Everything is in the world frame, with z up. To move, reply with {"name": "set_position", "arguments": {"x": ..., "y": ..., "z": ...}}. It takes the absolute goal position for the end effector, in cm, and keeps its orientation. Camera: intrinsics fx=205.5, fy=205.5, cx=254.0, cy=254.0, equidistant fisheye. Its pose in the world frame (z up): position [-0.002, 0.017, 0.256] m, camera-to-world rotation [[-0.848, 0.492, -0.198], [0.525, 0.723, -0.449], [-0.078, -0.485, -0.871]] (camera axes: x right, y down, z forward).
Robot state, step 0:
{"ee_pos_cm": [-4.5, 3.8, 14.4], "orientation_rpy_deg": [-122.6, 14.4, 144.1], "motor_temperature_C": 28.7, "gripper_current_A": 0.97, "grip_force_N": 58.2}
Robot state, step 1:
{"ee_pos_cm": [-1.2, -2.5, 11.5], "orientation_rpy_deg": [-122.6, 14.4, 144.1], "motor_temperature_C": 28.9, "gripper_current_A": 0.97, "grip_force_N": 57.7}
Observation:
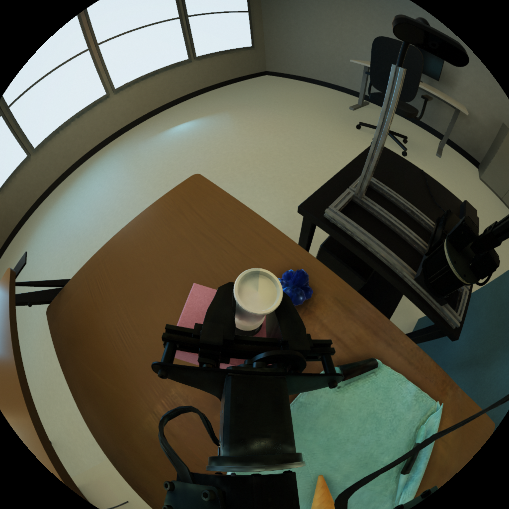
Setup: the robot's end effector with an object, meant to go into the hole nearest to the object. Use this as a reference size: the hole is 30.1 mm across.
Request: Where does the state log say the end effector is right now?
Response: [-1.2, -2.5, 11.5]
